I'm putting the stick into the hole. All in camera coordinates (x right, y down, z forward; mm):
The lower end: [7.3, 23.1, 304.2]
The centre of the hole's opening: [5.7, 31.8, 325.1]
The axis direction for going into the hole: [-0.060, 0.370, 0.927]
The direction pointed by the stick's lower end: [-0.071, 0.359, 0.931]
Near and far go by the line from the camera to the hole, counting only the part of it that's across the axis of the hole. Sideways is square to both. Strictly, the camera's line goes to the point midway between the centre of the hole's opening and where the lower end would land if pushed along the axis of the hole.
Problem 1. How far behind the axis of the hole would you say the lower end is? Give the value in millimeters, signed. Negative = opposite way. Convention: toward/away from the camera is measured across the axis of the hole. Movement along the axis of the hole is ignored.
+0.4
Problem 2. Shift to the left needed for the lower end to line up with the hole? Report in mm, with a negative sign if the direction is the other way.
0.0
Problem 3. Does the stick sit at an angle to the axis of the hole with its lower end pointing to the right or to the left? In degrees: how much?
Left, 1°
